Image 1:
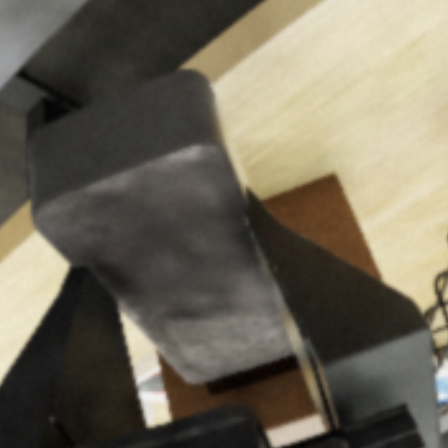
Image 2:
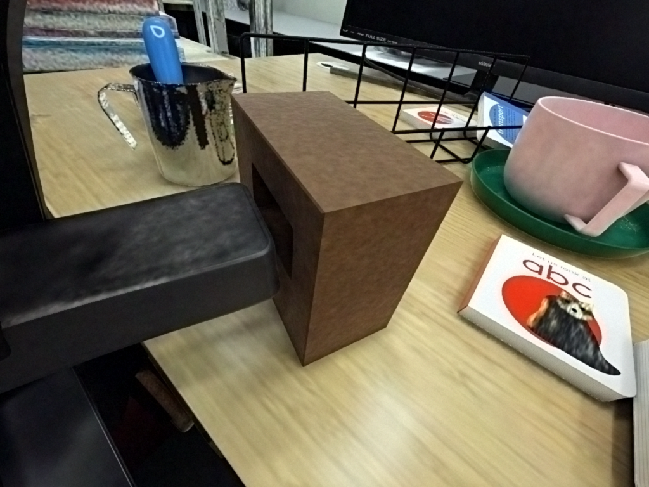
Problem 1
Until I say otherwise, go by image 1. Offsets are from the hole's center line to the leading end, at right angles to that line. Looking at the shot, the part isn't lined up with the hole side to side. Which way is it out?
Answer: Left
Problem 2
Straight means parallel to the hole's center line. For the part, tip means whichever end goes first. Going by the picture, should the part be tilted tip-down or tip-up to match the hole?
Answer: tip-up
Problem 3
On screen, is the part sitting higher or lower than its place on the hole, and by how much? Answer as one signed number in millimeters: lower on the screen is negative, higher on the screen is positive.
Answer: +1.7 mm
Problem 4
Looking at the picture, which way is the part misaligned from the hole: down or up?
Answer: Up
